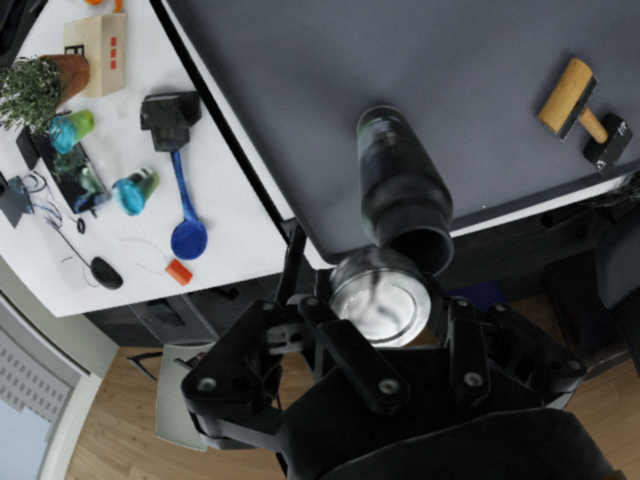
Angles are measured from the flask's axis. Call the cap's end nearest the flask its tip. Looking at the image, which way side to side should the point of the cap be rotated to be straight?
Right

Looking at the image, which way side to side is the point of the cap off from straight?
Left

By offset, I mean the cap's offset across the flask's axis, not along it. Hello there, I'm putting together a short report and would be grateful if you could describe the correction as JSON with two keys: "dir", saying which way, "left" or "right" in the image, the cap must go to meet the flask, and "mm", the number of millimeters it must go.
{"dir": "right", "mm": 28}

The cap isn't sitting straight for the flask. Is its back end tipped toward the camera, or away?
Toward

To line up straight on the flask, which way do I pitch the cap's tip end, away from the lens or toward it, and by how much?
Toward the lens, 15°

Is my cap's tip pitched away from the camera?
Yes.
